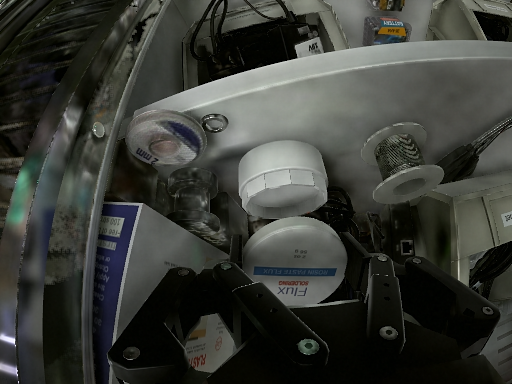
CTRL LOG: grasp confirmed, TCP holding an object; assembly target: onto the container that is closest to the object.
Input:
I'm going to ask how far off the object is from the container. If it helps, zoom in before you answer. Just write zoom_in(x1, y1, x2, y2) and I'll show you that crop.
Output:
zoom_in(200, 170, 370, 340)
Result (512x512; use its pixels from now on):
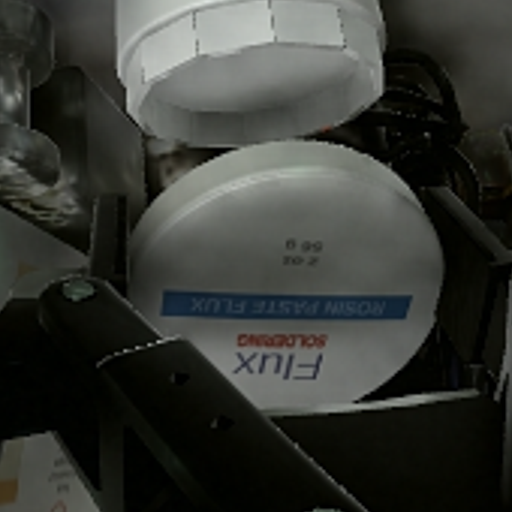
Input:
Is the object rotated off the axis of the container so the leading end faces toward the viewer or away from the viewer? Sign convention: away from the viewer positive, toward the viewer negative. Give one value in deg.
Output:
42.0
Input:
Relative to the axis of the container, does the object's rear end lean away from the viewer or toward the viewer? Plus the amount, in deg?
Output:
toward, 42.0°
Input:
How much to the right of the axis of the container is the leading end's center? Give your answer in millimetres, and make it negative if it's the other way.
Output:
-0.3
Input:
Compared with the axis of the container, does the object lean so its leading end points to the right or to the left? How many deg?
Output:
left, 5.3°
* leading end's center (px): (278, 275)
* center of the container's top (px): (258, 103)
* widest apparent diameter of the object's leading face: 311 px
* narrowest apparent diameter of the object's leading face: 242 px
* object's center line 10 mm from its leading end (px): (286, 306)
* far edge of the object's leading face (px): (301, 380)
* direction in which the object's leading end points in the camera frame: [-0.04, -0.37, 0.93]
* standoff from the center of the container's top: 38.6 mm
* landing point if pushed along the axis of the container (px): (257, 102)
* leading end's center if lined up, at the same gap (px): (279, 275)
